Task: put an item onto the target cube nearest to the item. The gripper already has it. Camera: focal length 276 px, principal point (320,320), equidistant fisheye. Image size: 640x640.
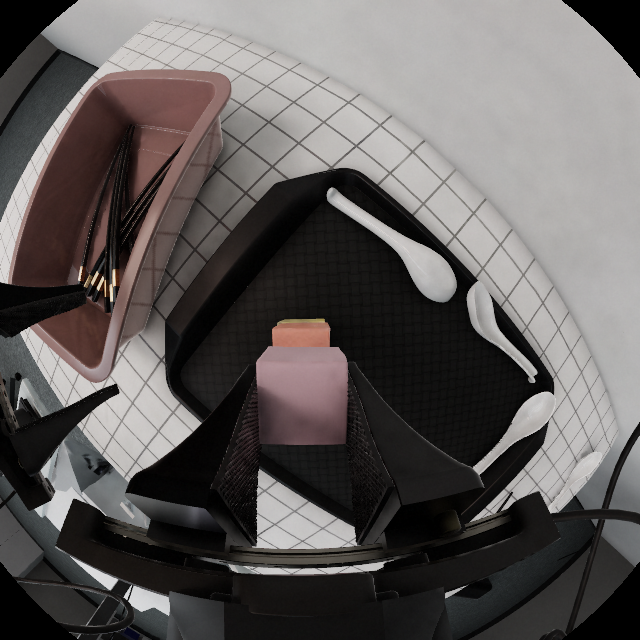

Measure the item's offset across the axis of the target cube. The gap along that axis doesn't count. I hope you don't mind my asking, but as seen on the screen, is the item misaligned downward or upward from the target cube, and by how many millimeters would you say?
Downward, 5 mm
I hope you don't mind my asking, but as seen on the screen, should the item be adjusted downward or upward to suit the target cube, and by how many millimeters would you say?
Upward, 5 mm
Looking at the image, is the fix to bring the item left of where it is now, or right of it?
The fix is to bring it left.
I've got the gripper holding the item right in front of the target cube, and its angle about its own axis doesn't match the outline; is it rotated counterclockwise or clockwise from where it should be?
It's rotated 2.1° clockwise from where it should be.
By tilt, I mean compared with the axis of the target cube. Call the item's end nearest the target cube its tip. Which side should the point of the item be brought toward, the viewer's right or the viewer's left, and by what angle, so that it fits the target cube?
The viewer's right, 3.6°
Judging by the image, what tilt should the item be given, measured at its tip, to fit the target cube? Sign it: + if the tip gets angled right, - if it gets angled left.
3.6°
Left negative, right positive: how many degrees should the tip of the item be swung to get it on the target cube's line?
3.6°
